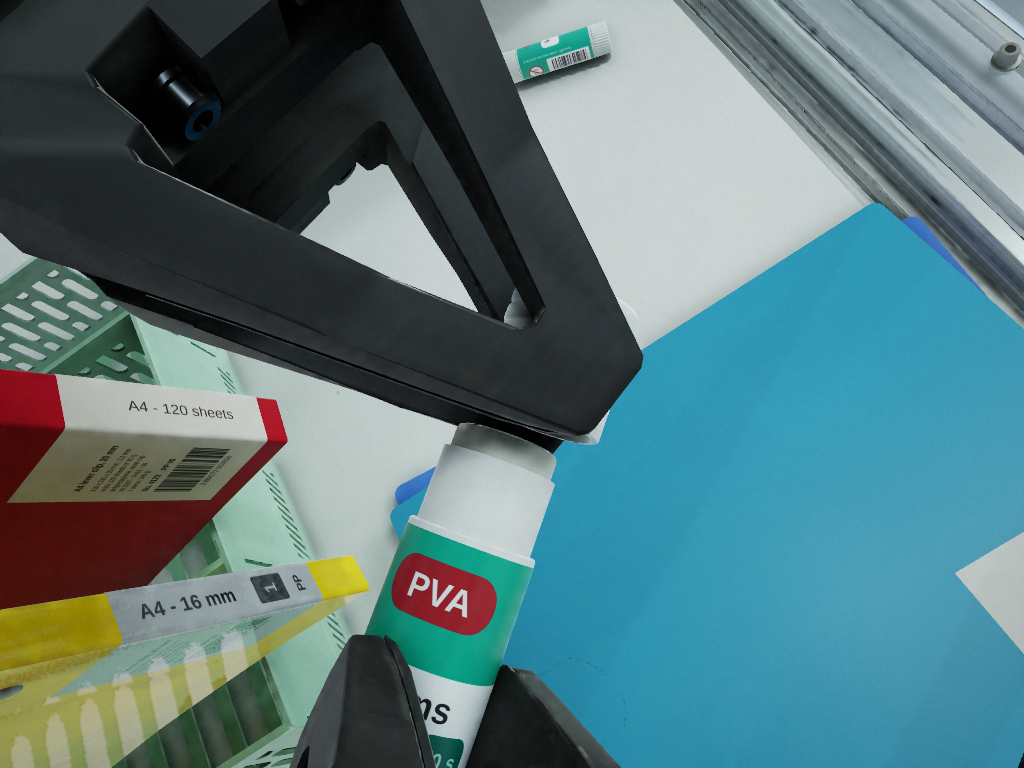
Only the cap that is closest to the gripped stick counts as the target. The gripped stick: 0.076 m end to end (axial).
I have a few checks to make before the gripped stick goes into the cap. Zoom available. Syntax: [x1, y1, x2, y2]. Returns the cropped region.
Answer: [340, 200, 840, 700]
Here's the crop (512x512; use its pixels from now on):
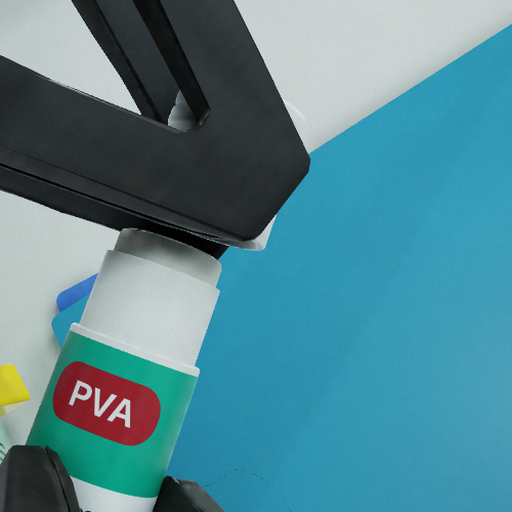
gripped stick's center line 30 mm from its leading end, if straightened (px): (97, 448)
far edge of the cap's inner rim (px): (196, 234)
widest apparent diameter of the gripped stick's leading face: 108 px
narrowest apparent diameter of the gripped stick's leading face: 13 px
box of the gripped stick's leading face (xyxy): [121, 225, 223, 264]
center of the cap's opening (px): (199, 226)
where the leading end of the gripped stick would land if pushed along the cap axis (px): (181, 220)
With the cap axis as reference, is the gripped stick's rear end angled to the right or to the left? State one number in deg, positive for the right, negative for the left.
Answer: 0
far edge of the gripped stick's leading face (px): (171, 251)
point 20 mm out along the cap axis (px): (151, 358)
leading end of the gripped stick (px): (172, 245)
